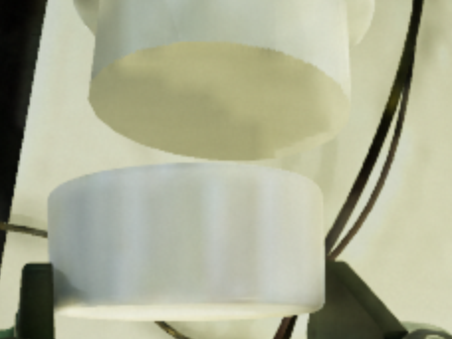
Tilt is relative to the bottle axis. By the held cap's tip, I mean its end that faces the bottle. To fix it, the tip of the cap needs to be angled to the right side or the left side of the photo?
It needs to be angled to the right side.
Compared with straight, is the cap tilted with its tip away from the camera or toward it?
It's tilted with its tip toward the camera.
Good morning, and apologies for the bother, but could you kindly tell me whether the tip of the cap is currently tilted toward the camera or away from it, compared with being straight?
Toward
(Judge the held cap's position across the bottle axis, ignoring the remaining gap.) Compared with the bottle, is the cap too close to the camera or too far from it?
Too far
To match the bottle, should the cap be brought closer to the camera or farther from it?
Closer
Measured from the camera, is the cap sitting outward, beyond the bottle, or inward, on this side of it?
Outward
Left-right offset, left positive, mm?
6.4 mm
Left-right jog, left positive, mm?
-6.4 mm
